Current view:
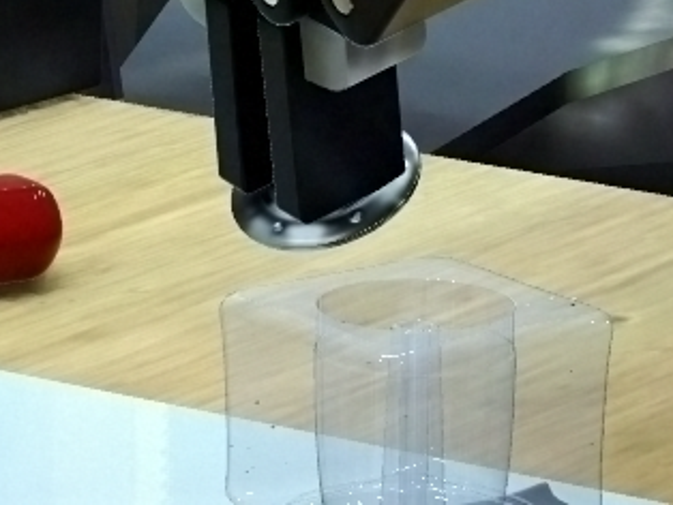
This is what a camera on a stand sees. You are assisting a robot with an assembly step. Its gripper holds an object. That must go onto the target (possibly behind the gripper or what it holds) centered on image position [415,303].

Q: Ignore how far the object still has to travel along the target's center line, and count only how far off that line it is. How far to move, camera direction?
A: 24 mm toward the camera.
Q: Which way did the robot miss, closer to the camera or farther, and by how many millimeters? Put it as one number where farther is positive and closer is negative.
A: +24 mm
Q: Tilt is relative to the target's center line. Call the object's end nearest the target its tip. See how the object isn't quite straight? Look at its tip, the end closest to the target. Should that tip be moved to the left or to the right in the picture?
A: Left
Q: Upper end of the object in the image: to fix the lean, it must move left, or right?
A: right
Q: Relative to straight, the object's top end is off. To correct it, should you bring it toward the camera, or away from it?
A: away
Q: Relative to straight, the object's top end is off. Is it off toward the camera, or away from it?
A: toward
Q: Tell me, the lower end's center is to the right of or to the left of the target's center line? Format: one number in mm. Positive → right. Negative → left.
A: -14
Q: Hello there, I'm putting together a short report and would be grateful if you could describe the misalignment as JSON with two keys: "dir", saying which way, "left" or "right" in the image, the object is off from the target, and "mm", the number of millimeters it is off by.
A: {"dir": "left", "mm": 14}
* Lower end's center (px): (326, 184)
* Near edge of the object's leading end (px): (337, 247)
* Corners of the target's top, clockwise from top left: (210, 292), (441, 251), (623, 314), (387, 360)
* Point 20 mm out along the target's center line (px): (417, 180)
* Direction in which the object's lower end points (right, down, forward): [0.28, 0.75, 0.59]
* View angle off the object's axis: 51°
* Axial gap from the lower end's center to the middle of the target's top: 13 mm
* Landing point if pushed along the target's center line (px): (325, 261)
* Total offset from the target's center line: 28 mm
